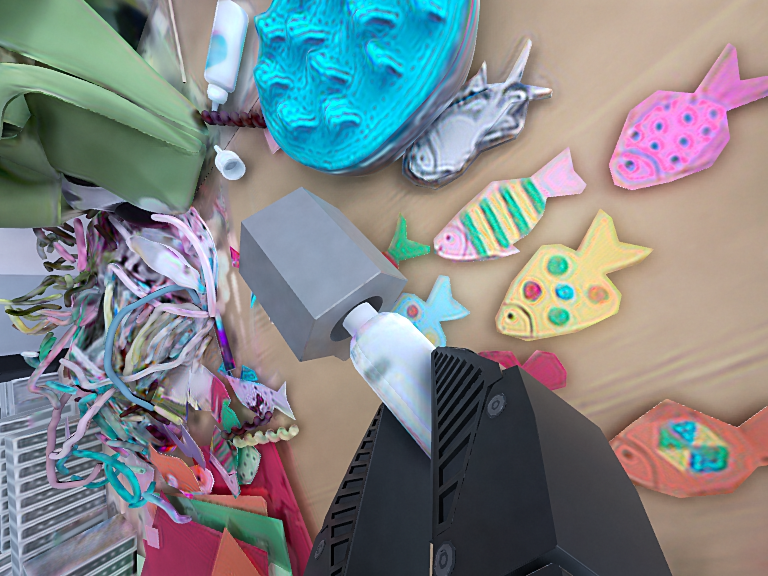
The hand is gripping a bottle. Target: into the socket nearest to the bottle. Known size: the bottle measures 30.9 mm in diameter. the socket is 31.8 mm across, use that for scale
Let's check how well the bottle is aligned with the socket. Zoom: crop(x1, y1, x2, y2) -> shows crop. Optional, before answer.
crop(280, 240, 490, 450)
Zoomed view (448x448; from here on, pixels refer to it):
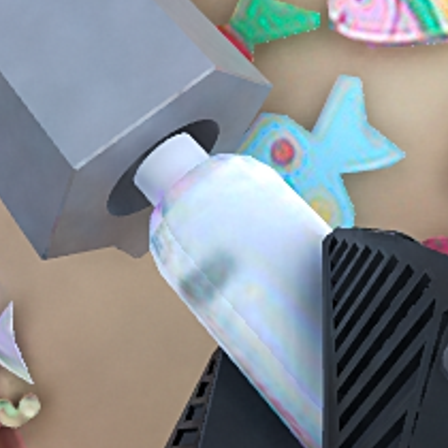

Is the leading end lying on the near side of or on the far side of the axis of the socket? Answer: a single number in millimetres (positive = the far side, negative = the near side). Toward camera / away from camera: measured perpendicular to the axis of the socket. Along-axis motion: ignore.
-10.0
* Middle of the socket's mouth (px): (165, 169)
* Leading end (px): (162, 159)
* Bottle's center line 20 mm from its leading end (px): (224, 228)
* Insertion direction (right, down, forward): [-0.63, -0.69, 0.36]
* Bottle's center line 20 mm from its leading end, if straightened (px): (221, 230)
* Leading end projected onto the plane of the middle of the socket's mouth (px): (158, 154)
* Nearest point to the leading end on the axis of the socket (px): (169, 173)
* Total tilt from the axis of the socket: 2.8 degrees
